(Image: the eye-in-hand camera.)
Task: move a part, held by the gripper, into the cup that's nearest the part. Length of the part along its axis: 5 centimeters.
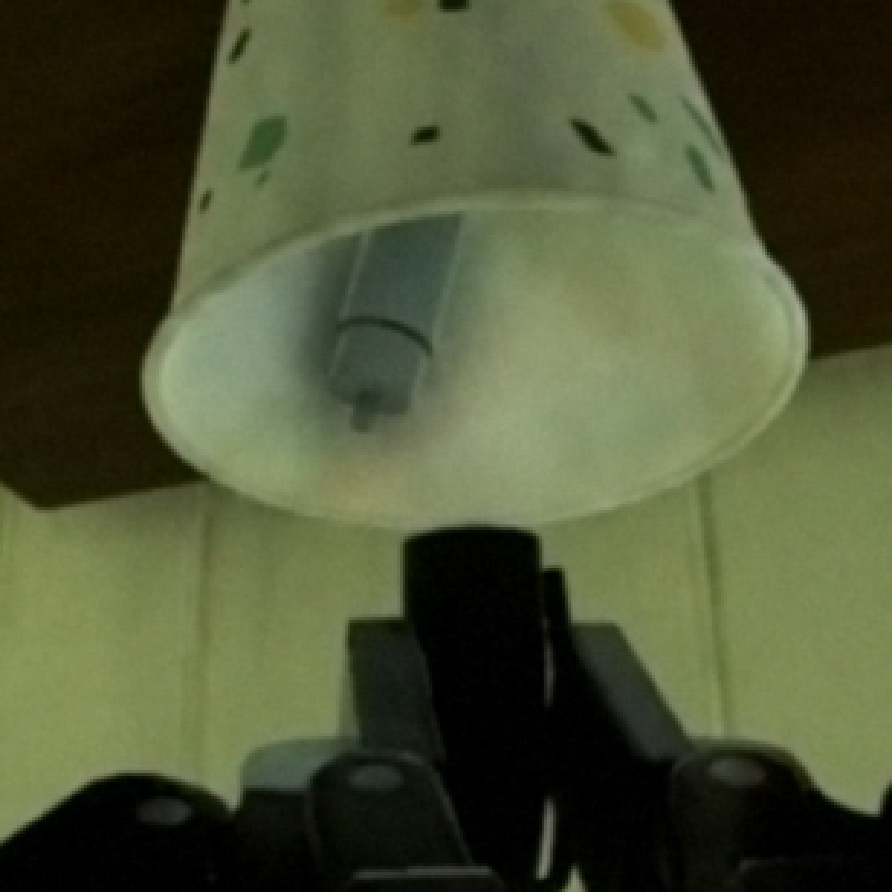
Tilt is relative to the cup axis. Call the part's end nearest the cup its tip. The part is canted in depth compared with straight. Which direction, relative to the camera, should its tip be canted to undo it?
Away from the camera

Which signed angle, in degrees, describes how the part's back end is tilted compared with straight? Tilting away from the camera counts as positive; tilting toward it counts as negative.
+8.2°

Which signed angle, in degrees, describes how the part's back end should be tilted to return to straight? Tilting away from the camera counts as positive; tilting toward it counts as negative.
-8.2°

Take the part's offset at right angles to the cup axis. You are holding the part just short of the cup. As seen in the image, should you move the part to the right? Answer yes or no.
Yes

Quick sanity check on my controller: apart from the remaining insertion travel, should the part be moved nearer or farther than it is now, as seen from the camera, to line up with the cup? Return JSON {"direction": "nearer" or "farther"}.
{"direction": "farther"}

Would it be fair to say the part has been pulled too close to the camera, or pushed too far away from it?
pulled
